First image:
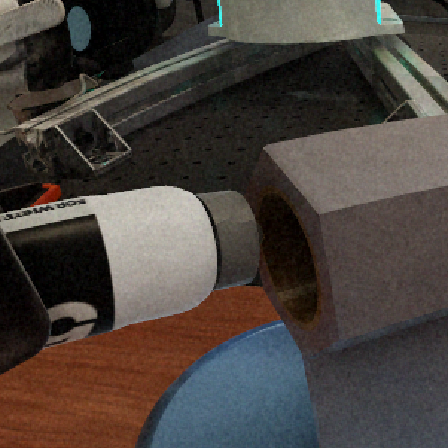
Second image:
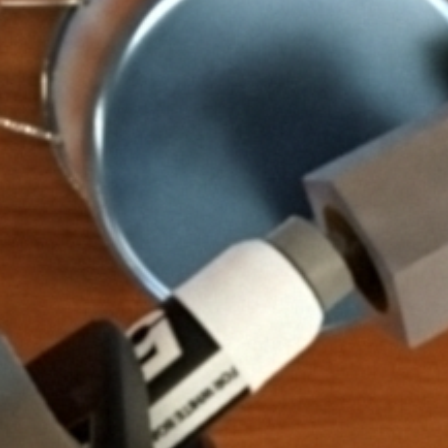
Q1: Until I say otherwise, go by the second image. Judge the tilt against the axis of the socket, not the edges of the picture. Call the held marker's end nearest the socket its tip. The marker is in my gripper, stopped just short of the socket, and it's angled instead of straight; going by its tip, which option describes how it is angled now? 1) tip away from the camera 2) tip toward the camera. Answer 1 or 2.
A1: 1
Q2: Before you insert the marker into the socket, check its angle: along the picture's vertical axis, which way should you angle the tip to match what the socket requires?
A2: Down
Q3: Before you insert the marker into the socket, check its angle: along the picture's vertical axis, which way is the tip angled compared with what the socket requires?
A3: Up
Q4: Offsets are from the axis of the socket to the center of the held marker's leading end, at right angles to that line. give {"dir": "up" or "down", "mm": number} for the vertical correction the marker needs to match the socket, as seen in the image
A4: {"dir": "down", "mm": 4}
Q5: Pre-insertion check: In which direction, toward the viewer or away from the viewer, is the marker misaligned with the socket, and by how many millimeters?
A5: Toward the viewer, 4 mm
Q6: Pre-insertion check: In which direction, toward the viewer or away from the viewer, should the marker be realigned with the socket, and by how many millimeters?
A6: Away from the viewer, 4 mm
